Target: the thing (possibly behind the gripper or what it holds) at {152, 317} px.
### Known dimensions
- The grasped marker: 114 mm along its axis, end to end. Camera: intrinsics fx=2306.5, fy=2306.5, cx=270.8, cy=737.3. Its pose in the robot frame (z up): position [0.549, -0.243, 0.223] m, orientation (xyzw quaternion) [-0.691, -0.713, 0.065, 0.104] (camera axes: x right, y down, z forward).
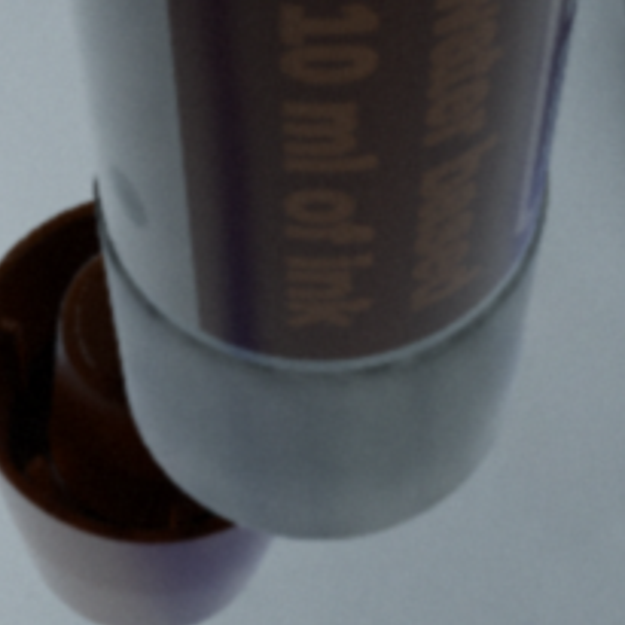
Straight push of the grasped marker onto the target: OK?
Not yet. Swing the grasped marker's top 5° right and 4° towards the camera, pivoting on its bottom. Move the grasped marker 8.0 mm left and 2.7 mm away from the camera. Then push it straight on.
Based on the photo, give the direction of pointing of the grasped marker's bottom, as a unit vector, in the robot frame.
[0.07, 0.08, -0.99]
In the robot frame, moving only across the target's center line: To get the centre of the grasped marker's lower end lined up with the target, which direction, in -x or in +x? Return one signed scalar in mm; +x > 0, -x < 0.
-3.3
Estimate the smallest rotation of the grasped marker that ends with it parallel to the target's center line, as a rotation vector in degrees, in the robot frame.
[-5, 4, 0]
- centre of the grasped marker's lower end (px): (320, 363)
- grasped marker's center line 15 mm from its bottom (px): (320, 188)
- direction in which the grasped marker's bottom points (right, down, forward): [0.02, 0.31, 0.95]
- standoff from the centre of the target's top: 3.1 mm
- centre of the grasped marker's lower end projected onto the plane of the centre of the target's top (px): (314, 390)
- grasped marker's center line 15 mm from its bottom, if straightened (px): (350, 214)
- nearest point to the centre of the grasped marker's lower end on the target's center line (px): (153, 289)
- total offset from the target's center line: 8.4 mm
